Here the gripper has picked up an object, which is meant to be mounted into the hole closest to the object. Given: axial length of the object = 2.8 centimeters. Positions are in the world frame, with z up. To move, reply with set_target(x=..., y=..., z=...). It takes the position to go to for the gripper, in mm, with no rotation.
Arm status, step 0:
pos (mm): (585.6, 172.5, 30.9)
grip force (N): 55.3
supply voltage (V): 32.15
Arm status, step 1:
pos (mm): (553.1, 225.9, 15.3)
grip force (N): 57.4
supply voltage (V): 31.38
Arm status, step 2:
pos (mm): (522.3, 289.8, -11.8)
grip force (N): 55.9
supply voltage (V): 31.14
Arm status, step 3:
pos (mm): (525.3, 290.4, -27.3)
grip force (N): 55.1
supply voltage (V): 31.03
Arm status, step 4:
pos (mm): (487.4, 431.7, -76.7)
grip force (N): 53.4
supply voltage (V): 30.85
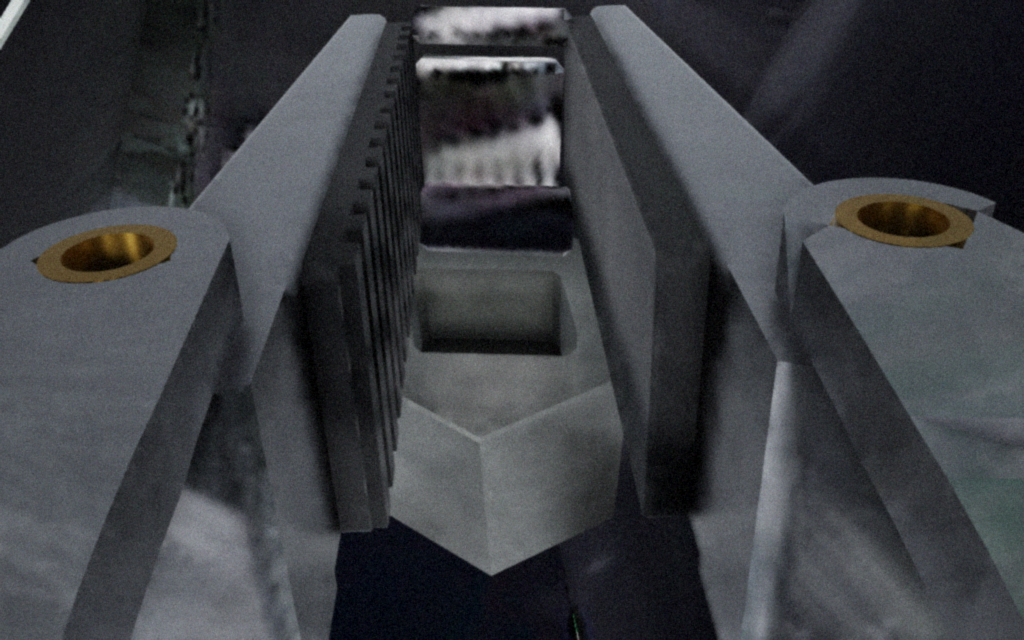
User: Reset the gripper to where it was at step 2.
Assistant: set_target(x=522.3, y=289.8, z=-11.8)
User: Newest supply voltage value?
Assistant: 30.85 V
